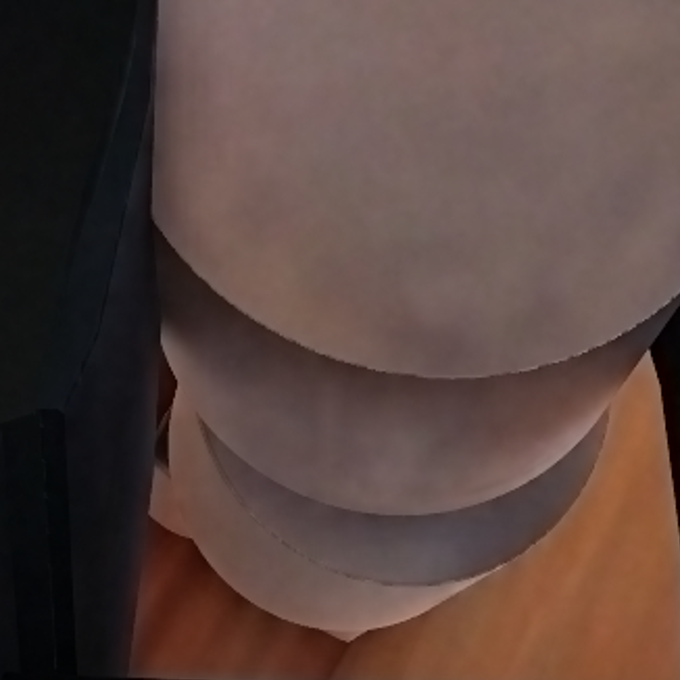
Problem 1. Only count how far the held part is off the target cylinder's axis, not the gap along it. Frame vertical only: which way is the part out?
Toward the top
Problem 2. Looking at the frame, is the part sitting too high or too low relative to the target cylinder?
Too high
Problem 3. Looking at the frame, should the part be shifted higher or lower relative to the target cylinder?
Lower
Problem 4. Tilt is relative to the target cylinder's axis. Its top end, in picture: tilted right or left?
left
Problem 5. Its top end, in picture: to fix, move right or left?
right
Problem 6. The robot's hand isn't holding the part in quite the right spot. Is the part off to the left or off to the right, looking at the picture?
It's off to the left.
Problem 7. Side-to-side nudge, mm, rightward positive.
4.0 mm
